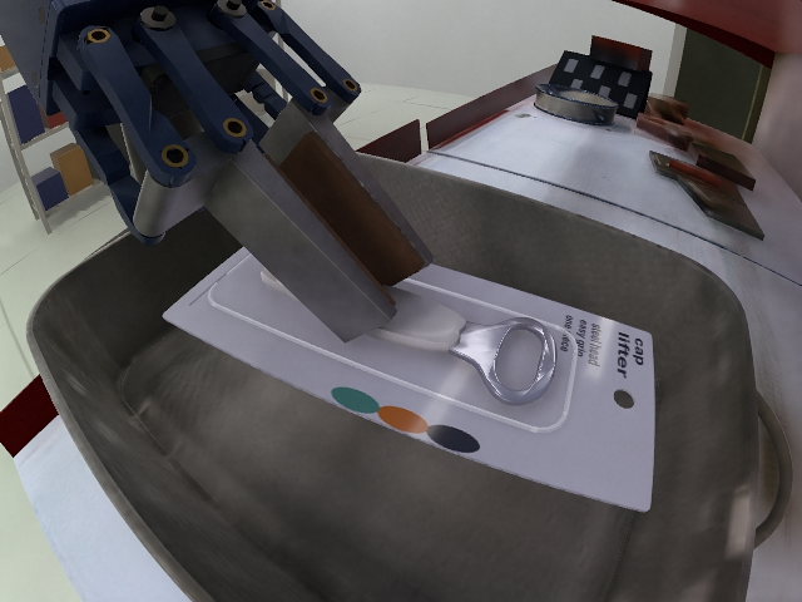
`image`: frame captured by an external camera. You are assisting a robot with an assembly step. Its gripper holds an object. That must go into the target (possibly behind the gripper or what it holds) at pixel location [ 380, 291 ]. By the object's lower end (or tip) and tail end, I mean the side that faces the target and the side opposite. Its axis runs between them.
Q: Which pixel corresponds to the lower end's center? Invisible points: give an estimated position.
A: (411, 330)

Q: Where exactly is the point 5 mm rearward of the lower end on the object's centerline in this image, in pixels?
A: (412, 318)

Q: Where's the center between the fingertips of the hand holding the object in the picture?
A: (384, 291)

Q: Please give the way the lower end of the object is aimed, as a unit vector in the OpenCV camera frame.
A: [-0.04, 0.75, 0.66]

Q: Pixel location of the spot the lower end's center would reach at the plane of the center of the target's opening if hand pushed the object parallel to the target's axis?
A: (410, 350)

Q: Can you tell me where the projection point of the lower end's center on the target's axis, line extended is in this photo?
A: (380, 271)

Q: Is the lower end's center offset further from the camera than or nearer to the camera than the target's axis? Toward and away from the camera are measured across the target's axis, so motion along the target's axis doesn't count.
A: Nearer

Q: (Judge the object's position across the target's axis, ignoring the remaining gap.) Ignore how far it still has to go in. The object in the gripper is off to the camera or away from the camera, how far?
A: To the camera, 30.4 mm.

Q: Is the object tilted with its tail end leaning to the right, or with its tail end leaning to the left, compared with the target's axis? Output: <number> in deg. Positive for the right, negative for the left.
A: 1.5

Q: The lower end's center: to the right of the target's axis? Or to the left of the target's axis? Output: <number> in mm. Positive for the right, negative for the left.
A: 10.7

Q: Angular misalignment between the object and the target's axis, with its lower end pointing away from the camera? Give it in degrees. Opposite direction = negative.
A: 0.4
